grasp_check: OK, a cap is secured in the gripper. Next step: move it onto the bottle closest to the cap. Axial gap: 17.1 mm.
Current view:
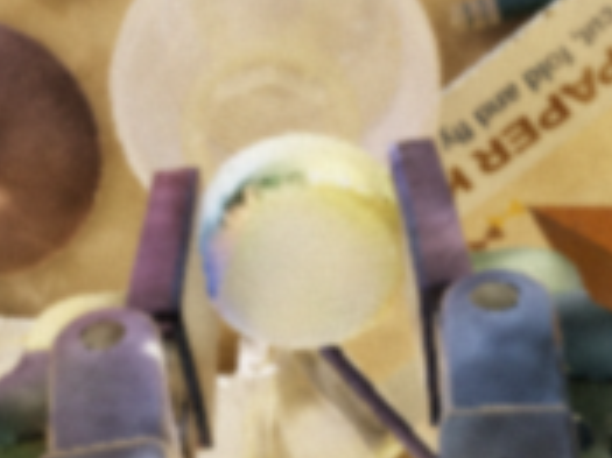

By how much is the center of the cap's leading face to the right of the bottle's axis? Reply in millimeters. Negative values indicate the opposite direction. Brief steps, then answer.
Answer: Leading end at [301, 226], bottle at [267, 149]
Gap along the axis ≈ 17.1 mm
Pushed straight on, it lands at [302, 190]
Its miss has a component of 36.8 px to the right
Scale that way ≈ 6.47 px/mm
Offset = 36.8 / 6.47 = 5.7 mm
Answer: 5.7
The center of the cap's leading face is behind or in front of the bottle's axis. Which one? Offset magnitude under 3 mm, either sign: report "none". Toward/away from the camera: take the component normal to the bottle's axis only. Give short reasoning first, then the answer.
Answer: Leading end at [301, 226], bottle at [267, 149]
Gap along the axis ≈ 17.1 mm
Pushed straight on, it lands at [302, 190]
Its miss has a component of 38.6 px away from the viewer
Scale that way ≈ 6.21 px/mm
Offset = 38.6 / 6.21 = 6.2 mm
Answer: behind
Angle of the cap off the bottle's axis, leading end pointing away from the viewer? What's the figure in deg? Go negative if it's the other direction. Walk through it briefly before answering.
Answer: If it were straight, the cap would be seen about 19° from end-on
It's seen about 32° from end-on
Its rear end leans 32 - 19 = 13° away from the viewer, so its leading end points toward the viewer
Answer: -13
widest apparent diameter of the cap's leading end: 207 px
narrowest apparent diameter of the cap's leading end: 176 px
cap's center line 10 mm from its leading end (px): [303, 265]
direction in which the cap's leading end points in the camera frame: [0.00, -0.45, 0.89]
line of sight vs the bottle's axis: 15 degrees
